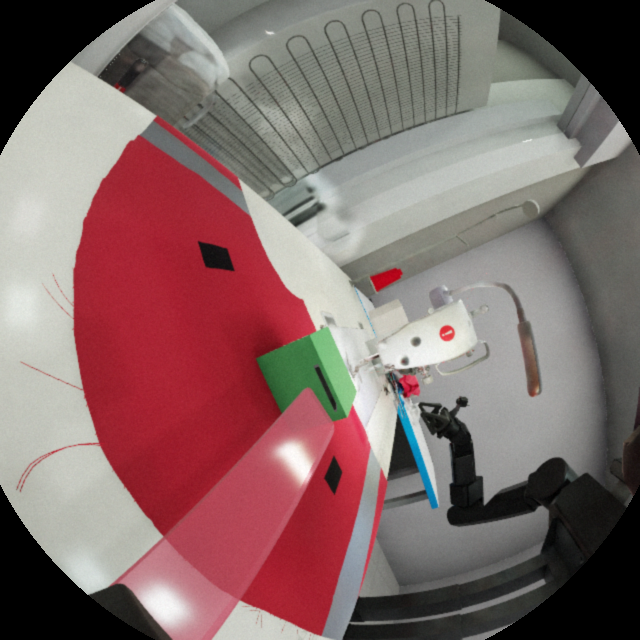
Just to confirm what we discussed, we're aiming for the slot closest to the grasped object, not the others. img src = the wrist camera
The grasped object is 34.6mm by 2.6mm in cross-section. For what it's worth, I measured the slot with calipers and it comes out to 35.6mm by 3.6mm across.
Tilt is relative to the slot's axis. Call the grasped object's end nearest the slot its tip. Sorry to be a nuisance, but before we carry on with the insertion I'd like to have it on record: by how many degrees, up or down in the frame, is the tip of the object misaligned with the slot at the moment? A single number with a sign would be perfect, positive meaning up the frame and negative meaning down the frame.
+5°
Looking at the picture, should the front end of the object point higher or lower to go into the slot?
lower
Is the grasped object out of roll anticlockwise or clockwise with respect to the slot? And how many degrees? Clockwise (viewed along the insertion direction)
6 deg anticlockwise
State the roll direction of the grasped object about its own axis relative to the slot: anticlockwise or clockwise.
Anticlockwise
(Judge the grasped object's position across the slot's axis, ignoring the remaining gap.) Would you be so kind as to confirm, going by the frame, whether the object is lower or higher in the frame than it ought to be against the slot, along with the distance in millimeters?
Lower, 2.3 mm
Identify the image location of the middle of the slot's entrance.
(326, 388)
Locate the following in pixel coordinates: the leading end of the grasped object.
(321, 408)
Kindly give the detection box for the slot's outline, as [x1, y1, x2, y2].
[315, 366, 336, 409]
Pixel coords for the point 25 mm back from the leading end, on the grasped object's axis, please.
(308, 430)
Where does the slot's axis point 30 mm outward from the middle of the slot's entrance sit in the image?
(314, 405)
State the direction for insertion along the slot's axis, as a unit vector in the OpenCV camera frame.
[0.27, -0.09, 0.96]
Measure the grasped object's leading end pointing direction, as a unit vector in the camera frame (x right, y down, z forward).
[0.30, -0.17, 0.94]
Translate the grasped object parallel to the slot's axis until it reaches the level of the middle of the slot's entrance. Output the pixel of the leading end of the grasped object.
(332, 392)
